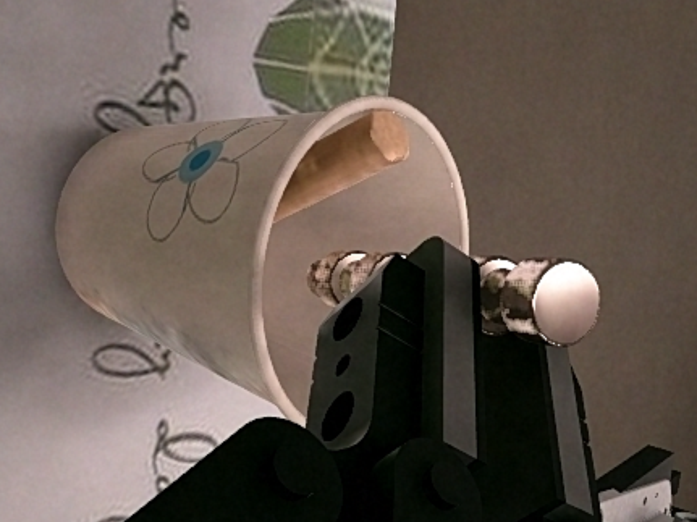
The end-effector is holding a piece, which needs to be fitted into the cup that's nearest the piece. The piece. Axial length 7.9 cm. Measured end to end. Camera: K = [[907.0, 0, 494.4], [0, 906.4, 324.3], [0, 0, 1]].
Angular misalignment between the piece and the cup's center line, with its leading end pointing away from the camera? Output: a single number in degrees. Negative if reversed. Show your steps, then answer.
If it were straight, the piece would be seen about 49° from end-on
It's seen about 23° from end-on
Its tail end leans 49 - 23 = 26° toward the camera, so its leading end points away from the camera
So: 26

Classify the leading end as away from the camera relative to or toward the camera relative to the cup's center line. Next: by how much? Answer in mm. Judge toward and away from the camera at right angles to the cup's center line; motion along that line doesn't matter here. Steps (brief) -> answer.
Leading end at (324,278), cup at (375,279)
Gap along the axis ≈ 2.1 mm
Pushed straight in, it lands at (316,276)
Its miss has a component of 58.3 px toward the camera
Scale that way ≈ 3.03 px/mm
Offset = 58.3 / 3.03 = 19.2 mm
So: 19.2 mm toward
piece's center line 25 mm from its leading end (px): (379,283)
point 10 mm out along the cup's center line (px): (412,288)
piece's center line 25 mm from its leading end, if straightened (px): (424,303)
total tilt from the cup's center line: 27°
